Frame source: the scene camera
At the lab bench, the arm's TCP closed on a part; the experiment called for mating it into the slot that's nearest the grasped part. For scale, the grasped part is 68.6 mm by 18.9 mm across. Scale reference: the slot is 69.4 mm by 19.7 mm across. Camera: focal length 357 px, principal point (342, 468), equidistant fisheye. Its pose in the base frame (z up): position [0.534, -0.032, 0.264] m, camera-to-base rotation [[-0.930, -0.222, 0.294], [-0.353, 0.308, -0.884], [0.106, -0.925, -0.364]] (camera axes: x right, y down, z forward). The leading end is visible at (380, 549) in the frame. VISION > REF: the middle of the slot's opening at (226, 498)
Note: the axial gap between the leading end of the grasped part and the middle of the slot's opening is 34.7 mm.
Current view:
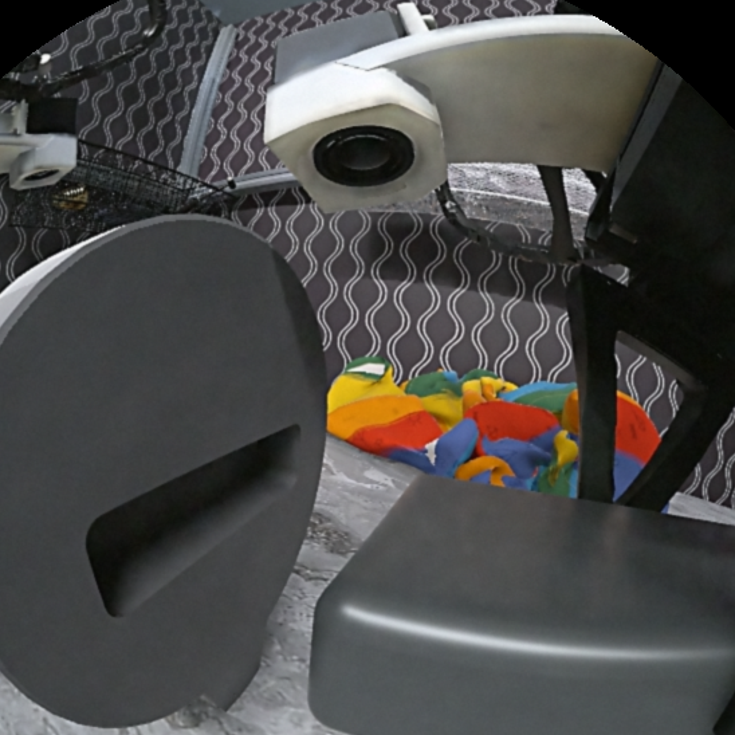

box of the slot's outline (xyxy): [79, 421, 301, 626]
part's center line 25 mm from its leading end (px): (519, 574)
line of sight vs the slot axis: 56.3°
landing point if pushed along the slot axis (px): (220, 499)
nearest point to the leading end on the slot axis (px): (383, 545)
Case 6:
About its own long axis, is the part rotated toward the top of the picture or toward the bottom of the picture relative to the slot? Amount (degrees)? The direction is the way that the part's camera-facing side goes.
10.4° up
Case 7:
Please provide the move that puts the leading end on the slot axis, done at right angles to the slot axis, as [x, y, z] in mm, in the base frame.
[0.0, -2.1, -0.5]
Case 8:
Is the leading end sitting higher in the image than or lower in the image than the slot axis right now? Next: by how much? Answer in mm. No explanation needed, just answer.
1 mm lower
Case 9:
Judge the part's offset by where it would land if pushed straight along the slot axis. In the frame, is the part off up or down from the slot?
down
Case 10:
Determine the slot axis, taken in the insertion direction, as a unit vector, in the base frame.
[1.00, 0.00, 0.00]
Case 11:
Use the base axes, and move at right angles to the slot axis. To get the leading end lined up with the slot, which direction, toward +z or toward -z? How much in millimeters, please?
0 mm
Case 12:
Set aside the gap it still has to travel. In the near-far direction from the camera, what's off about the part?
It's too near the camera.
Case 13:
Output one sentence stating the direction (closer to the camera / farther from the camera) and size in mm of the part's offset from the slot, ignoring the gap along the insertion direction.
The part is 2 mm closer to the camera.
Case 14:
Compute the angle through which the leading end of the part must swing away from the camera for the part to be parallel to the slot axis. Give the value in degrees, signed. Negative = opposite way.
-1.2
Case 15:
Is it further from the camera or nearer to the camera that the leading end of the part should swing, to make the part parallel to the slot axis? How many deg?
1.2° nearer
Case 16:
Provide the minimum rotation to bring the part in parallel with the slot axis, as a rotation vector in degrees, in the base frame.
[0, -4, -1]
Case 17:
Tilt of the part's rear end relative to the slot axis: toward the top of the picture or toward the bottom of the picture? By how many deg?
3.9° up
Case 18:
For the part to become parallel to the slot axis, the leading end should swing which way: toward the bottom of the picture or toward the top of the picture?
up
